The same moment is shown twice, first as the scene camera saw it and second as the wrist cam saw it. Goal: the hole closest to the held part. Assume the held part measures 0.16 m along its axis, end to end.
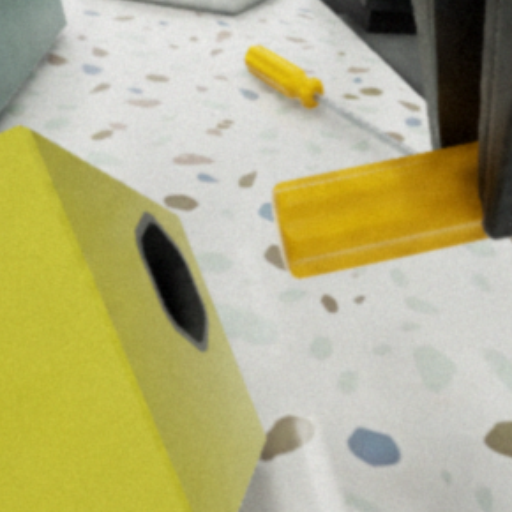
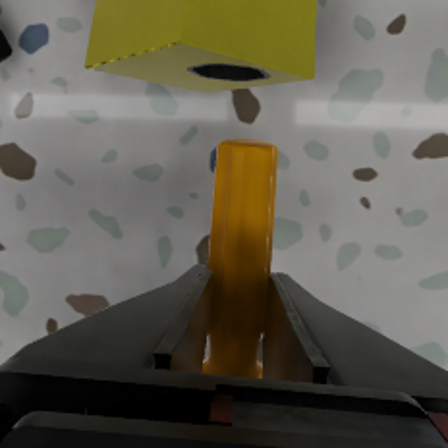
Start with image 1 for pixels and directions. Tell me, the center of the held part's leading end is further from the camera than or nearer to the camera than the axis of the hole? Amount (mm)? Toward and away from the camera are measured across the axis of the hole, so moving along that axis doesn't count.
7.5 mm further

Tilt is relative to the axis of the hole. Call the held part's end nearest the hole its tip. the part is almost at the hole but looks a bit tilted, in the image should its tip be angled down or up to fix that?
its tip should be angled down.

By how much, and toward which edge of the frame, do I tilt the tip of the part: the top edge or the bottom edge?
9° toward the bottom edge

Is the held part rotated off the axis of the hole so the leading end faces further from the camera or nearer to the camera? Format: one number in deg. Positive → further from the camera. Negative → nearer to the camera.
-5
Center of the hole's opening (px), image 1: (177, 283)
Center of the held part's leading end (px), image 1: (278, 234)
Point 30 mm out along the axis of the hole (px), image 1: (339, 220)
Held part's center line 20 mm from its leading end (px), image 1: (381, 213)
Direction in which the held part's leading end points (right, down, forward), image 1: [-0.97, 0.22, -0.06]
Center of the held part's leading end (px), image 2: (248, 140)
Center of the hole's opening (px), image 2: (229, 73)
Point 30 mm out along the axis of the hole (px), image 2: (220, 178)
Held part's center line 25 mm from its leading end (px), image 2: (241, 229)
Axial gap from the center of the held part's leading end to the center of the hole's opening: 19.2 mm
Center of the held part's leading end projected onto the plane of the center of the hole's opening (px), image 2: (252, 76)
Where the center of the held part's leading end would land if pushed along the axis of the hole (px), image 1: (184, 271)
